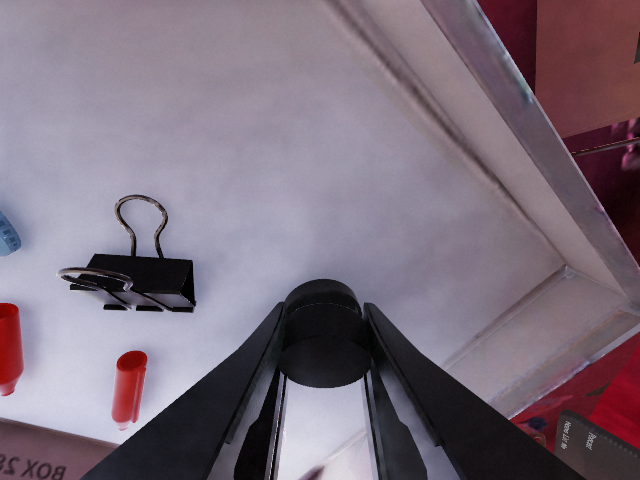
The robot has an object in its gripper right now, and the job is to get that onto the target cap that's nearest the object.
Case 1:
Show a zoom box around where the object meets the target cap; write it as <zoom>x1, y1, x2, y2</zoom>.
<zoom>280, 230, 420, 370</zoom>
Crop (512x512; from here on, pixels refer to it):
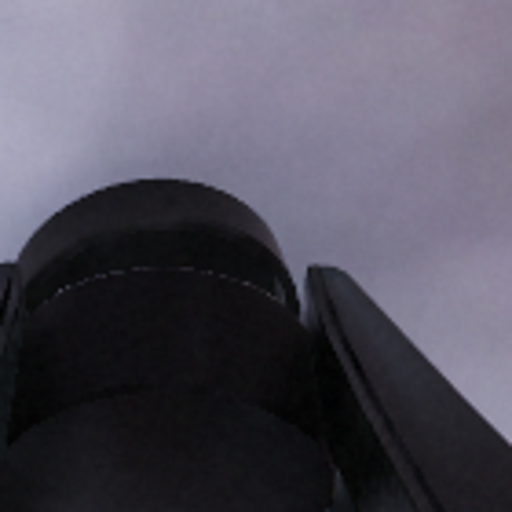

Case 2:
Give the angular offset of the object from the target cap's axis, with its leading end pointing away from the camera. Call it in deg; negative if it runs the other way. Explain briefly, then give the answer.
If it were straight, the object would be seen about 46° from end-on
It's seen about 54° from end-on
Its back end leans 54 - 46 = 8° farther from the camera, so its leading end points closer to the camera
Final answer: -8
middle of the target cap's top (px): (156, 341)
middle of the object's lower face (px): (161, 370)
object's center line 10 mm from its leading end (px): (163, 463)
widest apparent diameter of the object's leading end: 310 px
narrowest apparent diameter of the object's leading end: 194 px
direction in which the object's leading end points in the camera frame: [0.00, -0.56, 0.83]
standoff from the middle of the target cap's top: 3.9 mm
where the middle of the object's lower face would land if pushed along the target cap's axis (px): (156, 343)
